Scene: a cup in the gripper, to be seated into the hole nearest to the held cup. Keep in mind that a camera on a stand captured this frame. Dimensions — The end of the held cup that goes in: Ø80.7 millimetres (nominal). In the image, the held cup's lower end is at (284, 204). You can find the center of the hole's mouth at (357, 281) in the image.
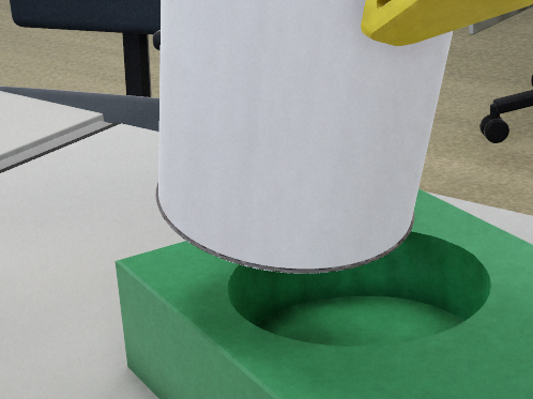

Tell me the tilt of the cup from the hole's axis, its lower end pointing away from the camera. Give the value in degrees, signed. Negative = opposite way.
8.0
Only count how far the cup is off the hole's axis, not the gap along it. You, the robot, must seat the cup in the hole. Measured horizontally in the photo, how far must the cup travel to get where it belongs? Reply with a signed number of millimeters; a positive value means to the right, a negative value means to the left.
+22.2 mm
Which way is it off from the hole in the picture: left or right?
Left
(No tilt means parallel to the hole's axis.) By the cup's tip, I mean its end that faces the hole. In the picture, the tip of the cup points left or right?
left
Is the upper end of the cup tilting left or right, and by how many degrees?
Right, 8.4 degrees
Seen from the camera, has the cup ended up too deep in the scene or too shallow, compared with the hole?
Too shallow
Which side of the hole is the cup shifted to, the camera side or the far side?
The camera side, 5.9 mm.
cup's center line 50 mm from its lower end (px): (301, 55)
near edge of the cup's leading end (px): (280, 276)
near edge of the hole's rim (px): (363, 346)
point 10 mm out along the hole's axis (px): (357, 253)
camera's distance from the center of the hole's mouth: 39.3 cm
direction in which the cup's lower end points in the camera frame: [-0.07, 0.83, 0.55]
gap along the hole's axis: 30.5 mm
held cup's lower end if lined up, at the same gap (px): (355, 194)
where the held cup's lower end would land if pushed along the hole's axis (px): (288, 291)
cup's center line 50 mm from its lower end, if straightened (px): (276, 47)
